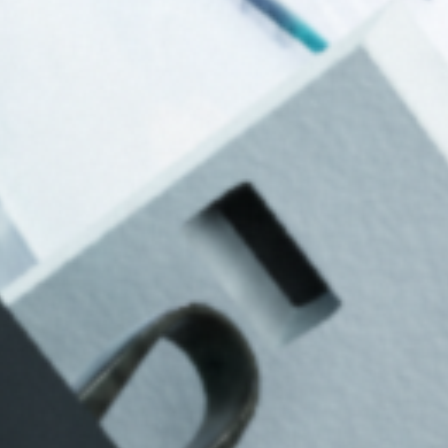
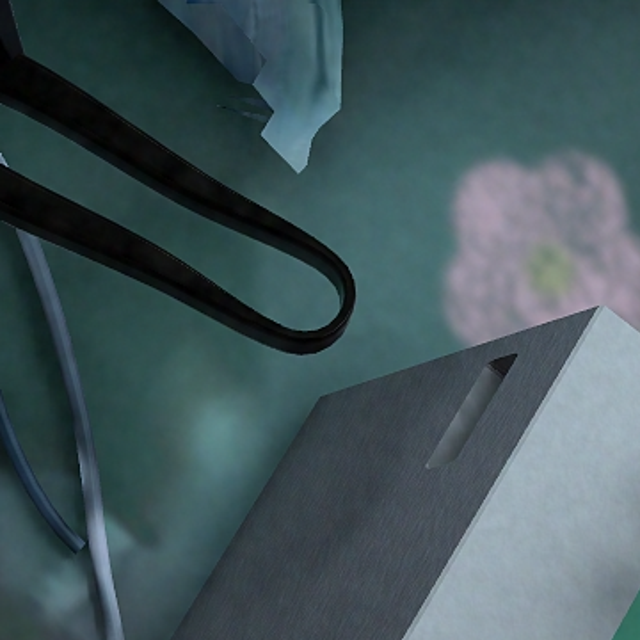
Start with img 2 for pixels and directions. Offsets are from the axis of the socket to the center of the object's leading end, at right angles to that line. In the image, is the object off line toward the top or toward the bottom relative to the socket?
Toward the bottom
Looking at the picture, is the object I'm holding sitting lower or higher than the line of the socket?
lower
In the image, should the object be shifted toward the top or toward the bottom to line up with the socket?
Toward the top
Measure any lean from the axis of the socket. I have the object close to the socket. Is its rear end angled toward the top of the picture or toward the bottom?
Bottom
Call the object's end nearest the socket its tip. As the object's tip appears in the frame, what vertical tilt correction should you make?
Tip tilted down
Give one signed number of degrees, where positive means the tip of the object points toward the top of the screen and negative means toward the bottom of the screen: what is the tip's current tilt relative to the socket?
8
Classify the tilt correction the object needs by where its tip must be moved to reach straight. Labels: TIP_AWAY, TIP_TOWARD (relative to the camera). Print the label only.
TIP_AWAY
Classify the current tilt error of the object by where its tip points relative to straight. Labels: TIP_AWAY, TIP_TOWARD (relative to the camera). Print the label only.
TIP_TOWARD
